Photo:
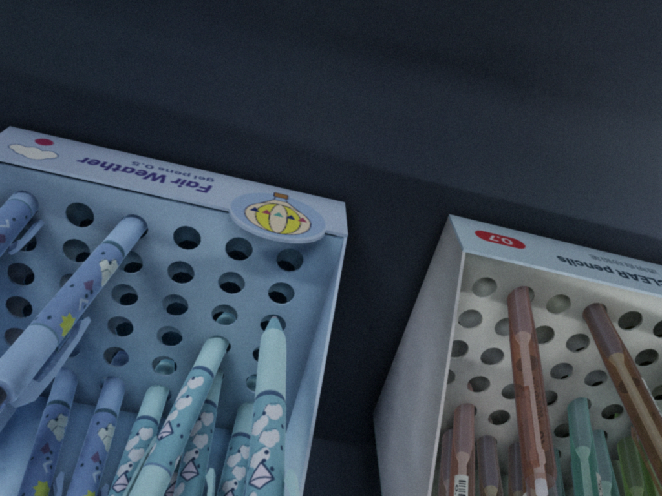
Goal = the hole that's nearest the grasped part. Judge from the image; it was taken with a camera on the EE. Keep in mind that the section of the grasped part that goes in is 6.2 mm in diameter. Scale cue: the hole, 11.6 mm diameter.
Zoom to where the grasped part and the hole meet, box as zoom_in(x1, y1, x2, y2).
zoom_in(220, 230, 380, 390)
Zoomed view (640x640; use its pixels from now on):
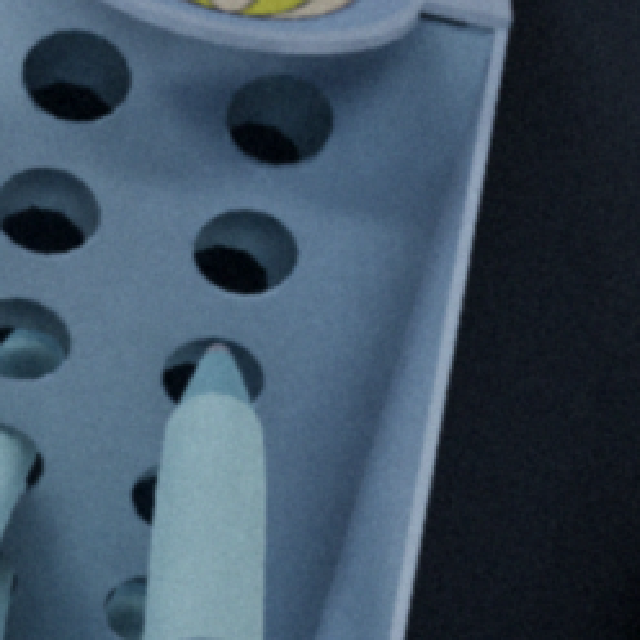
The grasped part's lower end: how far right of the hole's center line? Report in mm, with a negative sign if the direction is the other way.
-2.2
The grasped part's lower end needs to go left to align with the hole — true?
no
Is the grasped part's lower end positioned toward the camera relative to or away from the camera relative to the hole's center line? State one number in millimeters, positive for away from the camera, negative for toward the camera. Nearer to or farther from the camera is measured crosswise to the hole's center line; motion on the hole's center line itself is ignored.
-3.9
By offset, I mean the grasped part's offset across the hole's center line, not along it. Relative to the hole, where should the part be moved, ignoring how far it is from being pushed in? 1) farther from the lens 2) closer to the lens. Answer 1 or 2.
1
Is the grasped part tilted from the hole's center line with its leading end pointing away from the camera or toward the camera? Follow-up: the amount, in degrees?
1° toward
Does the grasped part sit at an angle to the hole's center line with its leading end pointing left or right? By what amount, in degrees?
0°
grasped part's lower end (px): (218, 352)
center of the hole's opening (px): (245, 254)
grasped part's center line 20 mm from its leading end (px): (212, 472)
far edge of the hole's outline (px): (242, 299)
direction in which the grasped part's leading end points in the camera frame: [-0.04, -0.48, 0.88]
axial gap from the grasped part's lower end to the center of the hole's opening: 25.4 mm
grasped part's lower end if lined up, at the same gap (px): (238, 385)
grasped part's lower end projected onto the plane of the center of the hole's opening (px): (226, 222)
